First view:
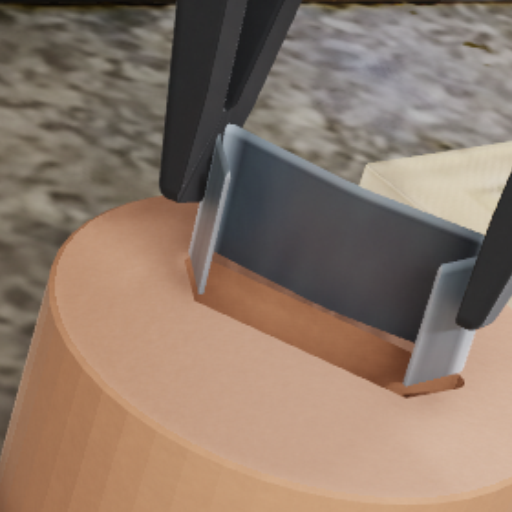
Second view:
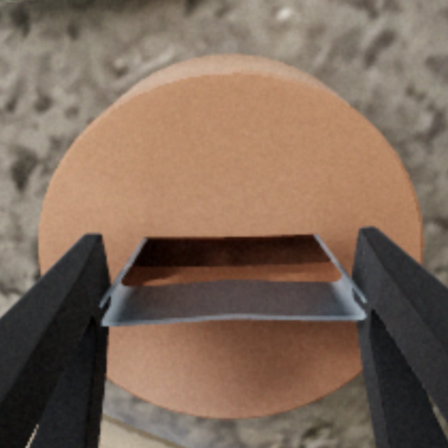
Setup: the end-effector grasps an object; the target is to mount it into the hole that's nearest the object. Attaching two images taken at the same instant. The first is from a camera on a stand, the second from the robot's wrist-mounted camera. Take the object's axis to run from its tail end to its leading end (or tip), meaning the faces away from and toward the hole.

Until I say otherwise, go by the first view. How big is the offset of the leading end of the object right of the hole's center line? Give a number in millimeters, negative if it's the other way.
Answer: 0

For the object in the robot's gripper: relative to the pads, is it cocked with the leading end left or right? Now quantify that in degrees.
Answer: 0.4 degrees left

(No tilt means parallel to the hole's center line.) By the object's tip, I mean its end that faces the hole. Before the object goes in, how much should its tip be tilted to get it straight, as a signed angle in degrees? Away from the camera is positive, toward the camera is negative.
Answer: -8.9°

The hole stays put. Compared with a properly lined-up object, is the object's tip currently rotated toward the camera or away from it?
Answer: The tip is rotated 8.9° away from the camera.

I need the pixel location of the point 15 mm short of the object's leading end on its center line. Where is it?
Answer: [337, 244]

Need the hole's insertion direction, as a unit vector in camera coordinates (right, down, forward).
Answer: [-0.32, 0.84, 0.44]

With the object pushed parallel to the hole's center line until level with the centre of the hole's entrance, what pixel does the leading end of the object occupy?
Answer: [310, 336]

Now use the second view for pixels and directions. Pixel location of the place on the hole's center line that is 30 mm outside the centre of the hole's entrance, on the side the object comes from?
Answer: [231, 336]

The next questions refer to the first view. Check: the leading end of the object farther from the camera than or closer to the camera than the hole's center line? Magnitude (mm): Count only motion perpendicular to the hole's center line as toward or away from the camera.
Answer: 2 mm closer

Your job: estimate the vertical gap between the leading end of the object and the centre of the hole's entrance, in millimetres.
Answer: 3

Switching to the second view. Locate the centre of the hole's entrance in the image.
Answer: [231, 265]

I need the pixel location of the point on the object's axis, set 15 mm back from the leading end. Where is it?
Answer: [231, 283]

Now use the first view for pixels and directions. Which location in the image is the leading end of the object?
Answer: [316, 319]

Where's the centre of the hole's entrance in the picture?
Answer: [314, 331]

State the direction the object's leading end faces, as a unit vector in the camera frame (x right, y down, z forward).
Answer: [-0.26, 0.77, 0.58]

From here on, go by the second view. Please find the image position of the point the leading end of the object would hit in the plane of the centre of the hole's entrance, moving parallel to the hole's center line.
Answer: [230, 257]

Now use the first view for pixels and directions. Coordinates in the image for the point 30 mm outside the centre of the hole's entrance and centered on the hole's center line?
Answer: [370, 166]

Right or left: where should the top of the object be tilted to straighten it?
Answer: right

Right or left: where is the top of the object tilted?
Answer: left

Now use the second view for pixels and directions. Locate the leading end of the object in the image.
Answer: [230, 263]
